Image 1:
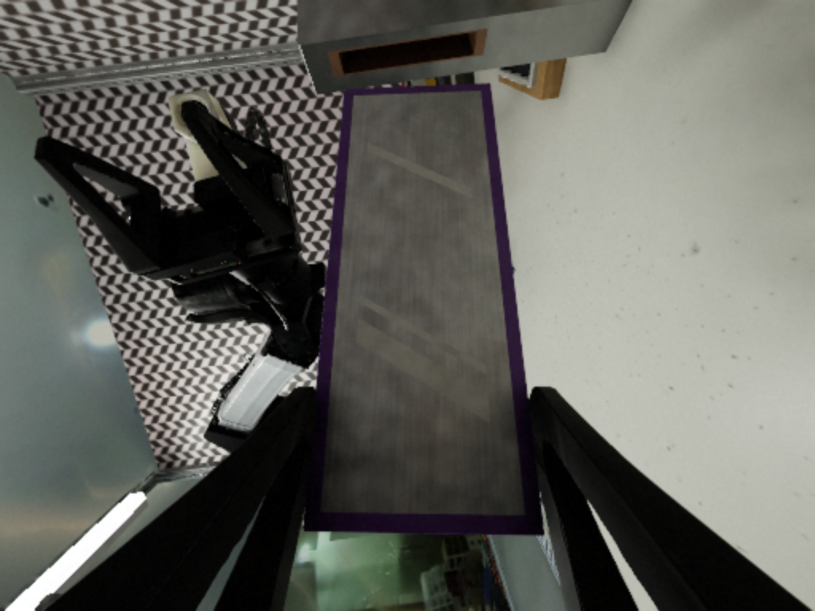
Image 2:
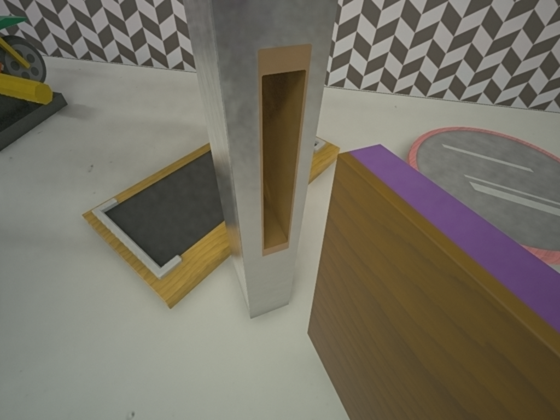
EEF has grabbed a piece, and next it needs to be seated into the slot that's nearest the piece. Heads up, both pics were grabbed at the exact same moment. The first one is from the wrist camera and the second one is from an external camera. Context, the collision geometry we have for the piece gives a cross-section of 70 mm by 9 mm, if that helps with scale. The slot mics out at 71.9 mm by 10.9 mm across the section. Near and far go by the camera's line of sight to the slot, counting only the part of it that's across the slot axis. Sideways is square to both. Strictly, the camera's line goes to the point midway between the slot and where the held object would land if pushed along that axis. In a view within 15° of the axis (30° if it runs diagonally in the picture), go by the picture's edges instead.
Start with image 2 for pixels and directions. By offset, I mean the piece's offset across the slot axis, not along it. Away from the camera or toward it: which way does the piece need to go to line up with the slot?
toward
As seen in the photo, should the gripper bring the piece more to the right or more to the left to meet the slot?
It should bring it more to the left.
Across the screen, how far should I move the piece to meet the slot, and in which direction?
2 mm to the left
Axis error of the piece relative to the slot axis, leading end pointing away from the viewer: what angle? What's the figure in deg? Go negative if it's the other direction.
6
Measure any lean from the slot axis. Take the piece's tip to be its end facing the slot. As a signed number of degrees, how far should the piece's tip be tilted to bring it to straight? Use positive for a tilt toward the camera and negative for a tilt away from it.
+6°
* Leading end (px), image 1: (416, 94)
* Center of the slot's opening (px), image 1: (408, 53)
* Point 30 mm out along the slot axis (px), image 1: (415, 95)
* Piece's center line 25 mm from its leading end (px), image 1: (417, 133)
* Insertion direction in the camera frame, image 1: [-0.12, -0.94, 0.30]
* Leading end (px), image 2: (331, 267)
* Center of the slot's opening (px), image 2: (278, 185)
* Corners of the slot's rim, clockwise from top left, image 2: (261, 75), (306, 69), (287, 242), (263, 249)
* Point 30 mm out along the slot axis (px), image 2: (321, 261)
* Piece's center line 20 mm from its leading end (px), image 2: (381, 341)
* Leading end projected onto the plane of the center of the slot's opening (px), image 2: (284, 185)
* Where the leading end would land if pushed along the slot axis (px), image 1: (408, 49)
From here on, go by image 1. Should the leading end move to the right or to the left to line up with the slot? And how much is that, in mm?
Left, 1 mm
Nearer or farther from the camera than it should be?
nearer
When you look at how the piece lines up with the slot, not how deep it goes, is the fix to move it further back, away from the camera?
Yes
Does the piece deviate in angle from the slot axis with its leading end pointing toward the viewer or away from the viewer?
Away
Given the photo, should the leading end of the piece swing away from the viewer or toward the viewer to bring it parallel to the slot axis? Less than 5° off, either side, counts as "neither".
neither
